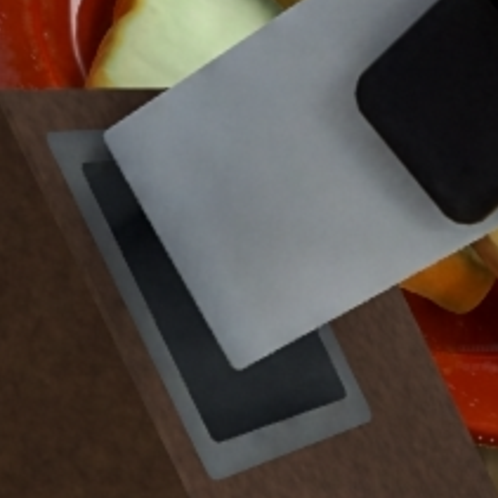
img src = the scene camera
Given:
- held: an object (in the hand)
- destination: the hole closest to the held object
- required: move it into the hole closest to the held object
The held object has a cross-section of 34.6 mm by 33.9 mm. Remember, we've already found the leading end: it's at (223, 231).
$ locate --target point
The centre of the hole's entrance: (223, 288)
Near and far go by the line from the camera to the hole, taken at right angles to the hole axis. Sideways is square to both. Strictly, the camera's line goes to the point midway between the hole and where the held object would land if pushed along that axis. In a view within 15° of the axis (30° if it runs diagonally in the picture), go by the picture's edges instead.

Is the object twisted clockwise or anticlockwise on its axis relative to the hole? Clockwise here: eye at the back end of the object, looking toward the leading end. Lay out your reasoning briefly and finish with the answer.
Across its leading end, its midline runs from (160, 117) to (286, 342)
Matched to the hole, that would run from (168, 116) to (279, 345)
So it's rolled about 7° anticlockwise
So: anticlockwise

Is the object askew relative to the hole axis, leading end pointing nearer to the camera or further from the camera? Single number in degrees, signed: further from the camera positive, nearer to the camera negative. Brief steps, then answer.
Leading end at (223, 231)
20 mm back along its center line: (339, 161)
If it were straight, that would be at (338, 161)
The difference has a component of 0.6 px further from the camera
At about 3.17 px/mm, that's 0.6 / 3.17 = 0.2 mm
Its back end leans asin(0.2 / 20) = 1° that way, so its leading end points nearer to the camera
So: -1

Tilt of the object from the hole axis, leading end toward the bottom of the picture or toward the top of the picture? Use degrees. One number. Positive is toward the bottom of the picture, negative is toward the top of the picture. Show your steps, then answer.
Leading end at (223, 231)
20 mm back along its center line: (339, 161)
If it were straight, that would be at (338, 161)
The difference has a component of 0.0 px toward the bottom of the picture
At about 7.8 px/mm, that's 0.0 / 7.8 = 0.0 mm
Its back end leans asin(0.0 / 20) = 0° that way
So: 0

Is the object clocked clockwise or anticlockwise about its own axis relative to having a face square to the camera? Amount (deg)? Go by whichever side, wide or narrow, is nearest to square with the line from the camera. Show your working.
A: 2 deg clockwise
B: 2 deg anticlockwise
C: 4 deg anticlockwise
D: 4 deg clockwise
Across its leading end, its midline runs from (160, 117) to (286, 342)
Square to the camera, that would run from (156, 118) to (289, 340)
So it's rolled about 4° clockwise
So: D

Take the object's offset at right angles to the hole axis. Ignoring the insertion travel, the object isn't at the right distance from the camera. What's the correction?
Bring it closer to the camera.

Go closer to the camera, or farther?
Closer.
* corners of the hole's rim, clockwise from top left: (78, 162), (231, 151), (348, 397), (214, 444)
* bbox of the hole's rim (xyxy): [78, 151, 348, 444]
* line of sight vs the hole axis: 60 deg
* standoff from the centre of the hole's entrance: 2.0 mm
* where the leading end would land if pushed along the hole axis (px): (212, 237)
